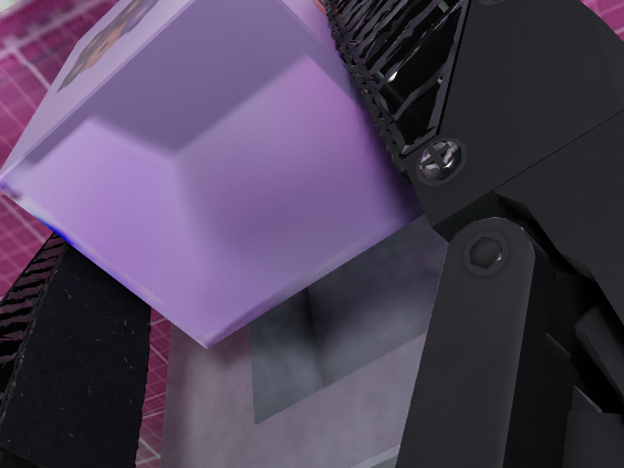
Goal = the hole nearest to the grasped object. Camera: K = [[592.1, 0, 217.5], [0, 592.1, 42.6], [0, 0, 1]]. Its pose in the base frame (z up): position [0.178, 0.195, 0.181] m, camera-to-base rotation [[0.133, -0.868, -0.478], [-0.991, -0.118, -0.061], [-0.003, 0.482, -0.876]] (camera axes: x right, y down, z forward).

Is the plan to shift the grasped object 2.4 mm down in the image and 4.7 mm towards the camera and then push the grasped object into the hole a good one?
No. Tilt the grasped object's back end 4 degrees towards the camera, pivoting on its leading end. Then make that move, and guide it straight in.
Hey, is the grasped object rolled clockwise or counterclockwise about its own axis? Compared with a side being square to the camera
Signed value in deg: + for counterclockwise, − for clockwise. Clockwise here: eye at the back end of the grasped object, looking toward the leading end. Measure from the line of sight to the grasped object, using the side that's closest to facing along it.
-24
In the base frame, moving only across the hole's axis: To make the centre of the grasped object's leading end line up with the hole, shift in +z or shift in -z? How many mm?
5.3 mm +z
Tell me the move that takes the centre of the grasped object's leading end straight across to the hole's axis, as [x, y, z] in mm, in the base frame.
[0.0, 0.0, 5.3]
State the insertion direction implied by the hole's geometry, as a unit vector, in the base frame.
[-0.61, -0.79, 0.00]
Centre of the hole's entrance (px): [352, 223]
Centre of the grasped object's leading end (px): [311, 177]
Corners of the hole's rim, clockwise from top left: [243, 201], [429, 65], [549, 265], [254, 425]
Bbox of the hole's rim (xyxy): [243, 65, 549, 425]
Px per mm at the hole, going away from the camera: 2.8
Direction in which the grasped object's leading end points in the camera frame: [0.70, 0.66, 0.28]
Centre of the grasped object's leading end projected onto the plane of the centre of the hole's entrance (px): [348, 208]
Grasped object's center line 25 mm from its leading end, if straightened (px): [242, 119]
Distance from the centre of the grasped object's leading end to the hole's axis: 5.3 mm
